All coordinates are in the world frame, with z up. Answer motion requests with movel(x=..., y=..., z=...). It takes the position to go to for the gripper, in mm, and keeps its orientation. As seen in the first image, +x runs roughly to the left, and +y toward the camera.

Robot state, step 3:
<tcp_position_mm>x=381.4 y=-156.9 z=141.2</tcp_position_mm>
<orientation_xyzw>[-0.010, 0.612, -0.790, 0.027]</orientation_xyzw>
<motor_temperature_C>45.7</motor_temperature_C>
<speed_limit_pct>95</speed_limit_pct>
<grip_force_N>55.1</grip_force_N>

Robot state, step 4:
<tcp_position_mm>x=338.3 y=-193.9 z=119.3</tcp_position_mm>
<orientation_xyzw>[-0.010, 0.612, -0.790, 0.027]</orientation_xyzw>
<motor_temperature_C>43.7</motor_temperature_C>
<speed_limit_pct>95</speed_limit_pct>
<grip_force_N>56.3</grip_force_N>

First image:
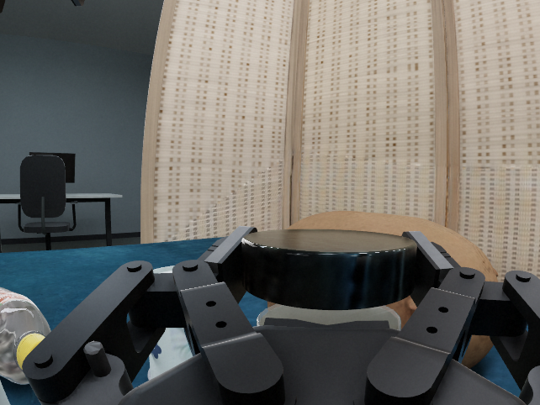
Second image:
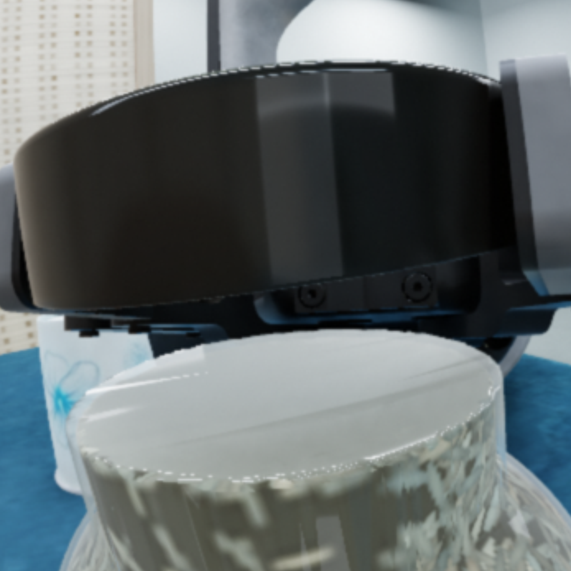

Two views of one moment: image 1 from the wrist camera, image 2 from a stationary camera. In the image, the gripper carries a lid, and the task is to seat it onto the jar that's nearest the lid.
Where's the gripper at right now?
x=338.3 y=-193.9 z=119.3
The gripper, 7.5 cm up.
movel(x=338.3, y=-193.9, z=194.3)
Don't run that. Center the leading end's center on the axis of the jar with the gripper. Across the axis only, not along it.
movel(x=338.4, y=-198.1, z=119.3)
